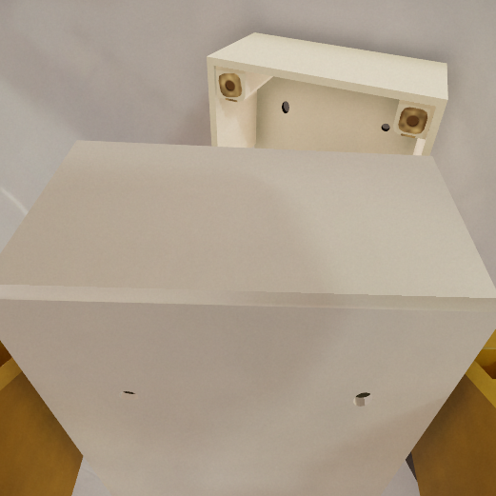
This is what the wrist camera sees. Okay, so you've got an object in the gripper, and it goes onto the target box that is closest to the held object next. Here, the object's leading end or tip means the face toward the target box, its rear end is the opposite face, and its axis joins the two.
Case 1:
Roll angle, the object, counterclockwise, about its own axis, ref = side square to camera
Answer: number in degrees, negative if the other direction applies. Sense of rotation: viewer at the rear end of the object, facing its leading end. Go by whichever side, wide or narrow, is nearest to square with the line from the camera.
1
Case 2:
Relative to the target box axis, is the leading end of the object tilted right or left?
left
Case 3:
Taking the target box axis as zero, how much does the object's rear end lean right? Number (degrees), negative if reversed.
19
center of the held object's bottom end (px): [255, 319]
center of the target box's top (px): [301, 230]
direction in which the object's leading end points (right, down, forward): [-0.01, -0.65, 0.76]
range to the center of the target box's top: 14.3 cm
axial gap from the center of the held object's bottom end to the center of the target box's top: 41.4 mm
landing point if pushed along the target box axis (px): [298, 230]
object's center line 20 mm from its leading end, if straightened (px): [223, 383]
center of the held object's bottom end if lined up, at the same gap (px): [258, 320]
